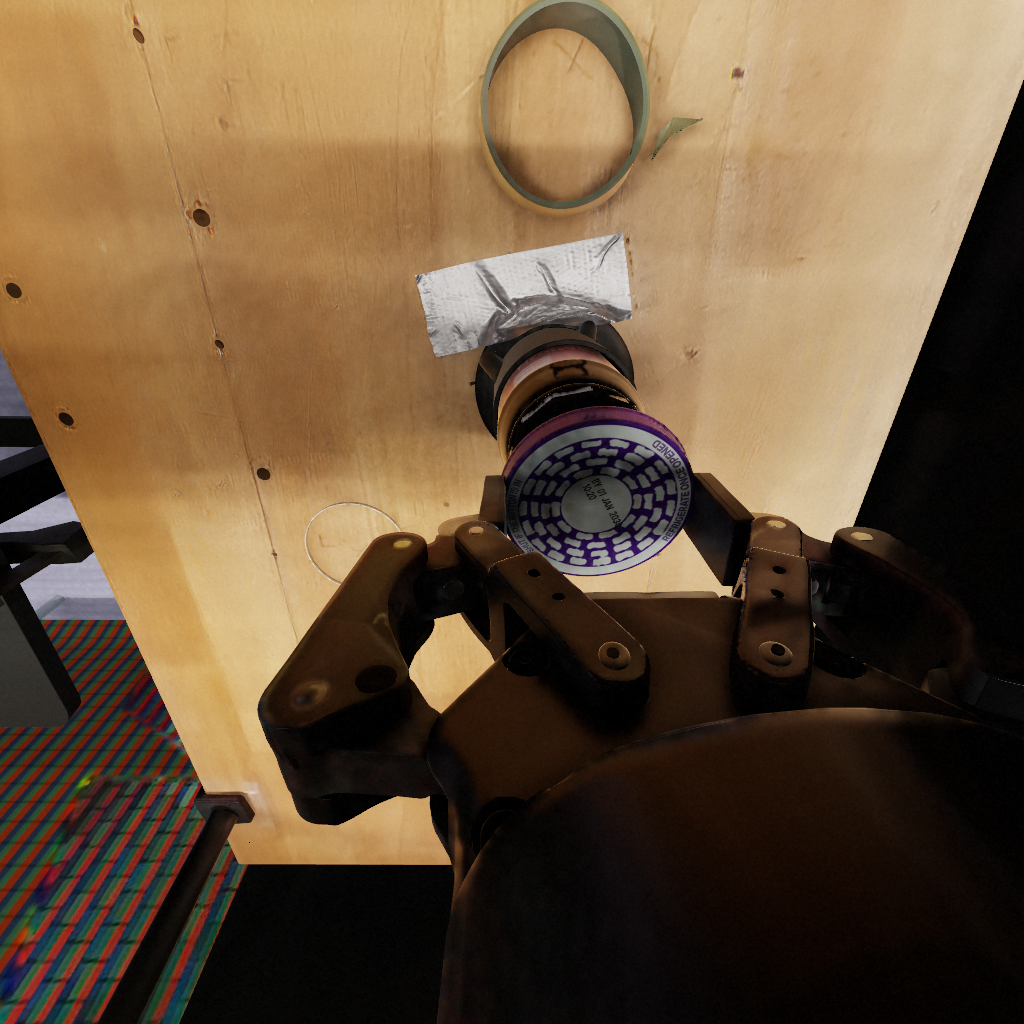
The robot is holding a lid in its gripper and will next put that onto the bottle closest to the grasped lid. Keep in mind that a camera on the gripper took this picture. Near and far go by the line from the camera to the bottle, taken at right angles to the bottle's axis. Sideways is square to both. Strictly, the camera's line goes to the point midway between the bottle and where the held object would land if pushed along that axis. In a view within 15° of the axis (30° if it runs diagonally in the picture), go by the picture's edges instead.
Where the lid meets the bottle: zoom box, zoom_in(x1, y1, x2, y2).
zoom_in(410, 330, 750, 670)
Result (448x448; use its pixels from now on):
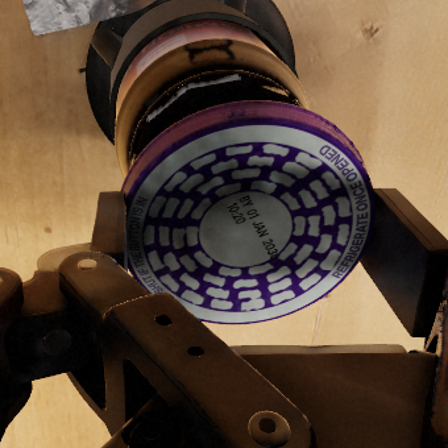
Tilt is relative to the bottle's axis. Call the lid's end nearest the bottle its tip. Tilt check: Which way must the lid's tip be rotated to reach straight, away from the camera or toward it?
The tip must be rotated 9° away from the camera.
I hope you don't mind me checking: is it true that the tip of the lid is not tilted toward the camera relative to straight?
No
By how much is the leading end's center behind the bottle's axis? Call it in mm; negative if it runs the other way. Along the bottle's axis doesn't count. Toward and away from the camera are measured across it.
-1.5
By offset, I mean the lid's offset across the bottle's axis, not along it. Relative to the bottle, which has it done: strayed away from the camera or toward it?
toward
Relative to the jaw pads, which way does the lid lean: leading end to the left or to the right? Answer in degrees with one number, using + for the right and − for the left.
0
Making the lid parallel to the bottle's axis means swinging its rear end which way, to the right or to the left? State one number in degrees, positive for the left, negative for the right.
-3
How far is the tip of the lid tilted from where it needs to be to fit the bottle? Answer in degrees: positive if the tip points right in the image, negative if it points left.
+3°
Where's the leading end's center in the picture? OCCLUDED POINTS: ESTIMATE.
(241, 215)
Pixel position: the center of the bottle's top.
(226, 175)
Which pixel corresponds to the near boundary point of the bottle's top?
(194, 86)
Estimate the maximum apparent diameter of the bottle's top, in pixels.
191 px
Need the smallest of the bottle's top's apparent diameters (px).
172 px
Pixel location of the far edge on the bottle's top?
(254, 252)
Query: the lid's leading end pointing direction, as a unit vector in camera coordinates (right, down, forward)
[-0.01, -0.60, 0.80]
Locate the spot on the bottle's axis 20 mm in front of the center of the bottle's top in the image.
(235, 200)
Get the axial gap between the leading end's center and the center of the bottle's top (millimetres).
33.2 mm
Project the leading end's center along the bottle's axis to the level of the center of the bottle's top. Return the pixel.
(225, 170)
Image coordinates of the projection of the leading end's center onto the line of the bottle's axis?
(242, 220)
